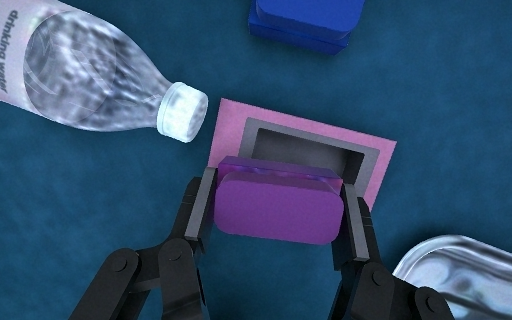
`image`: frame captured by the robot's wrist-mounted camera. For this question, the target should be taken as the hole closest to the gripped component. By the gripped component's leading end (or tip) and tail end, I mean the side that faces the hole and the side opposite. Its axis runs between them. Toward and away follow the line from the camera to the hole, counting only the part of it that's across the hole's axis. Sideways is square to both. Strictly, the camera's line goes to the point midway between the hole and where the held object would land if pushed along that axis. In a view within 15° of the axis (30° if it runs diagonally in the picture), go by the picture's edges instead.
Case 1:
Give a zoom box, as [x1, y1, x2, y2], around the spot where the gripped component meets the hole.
[170, 50, 440, 320]
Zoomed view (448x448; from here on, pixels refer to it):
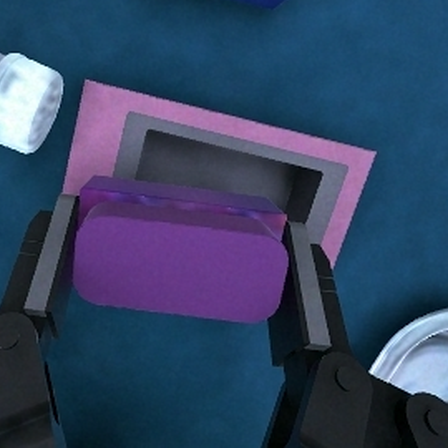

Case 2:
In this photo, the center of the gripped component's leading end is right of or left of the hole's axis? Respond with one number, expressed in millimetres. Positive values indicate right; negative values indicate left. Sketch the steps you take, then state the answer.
Leading end at [173, 227], hole at [222, 197]
Gap along the axis ≈ 10.4 mm
Pushed straight in, it lands at [172, 218]
Its miss has a component of 54.8 px left
Scale that way ≈ 2.64 px/mm
Offset = 54.8 / 2.64 = 20.8 mm
Final answer: -20.8

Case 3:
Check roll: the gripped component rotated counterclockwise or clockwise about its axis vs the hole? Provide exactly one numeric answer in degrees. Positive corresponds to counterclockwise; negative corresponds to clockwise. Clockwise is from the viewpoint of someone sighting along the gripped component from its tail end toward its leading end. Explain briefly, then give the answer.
Across its leading end, its midline runs from [88, 215] to [259, 238]
Matched to the hole, that would run from [89, 206] to [257, 247]
So it's rolled about 6° counterclockwise
Final answer: 6

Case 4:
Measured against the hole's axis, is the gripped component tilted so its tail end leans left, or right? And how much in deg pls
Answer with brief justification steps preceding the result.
Leading end at [173, 227]
30 mm back along its center line: [180, 262]
If it were straight, that would be at [181, 261]
The difference has a component of 1.3 px left
At about 3.57 px/mm, that's 1.3 / 3.57 = 0.4 mm
Its tail end leans asin(0.4 / 30) = 1° that way, so its leading end points right
Final answer: left, 1 degree
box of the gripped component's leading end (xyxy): [84, 173, 267, 277]
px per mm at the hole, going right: 2.7
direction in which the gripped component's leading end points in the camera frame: [0.02, -0.21, 0.98]
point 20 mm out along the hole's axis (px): [234, 212]
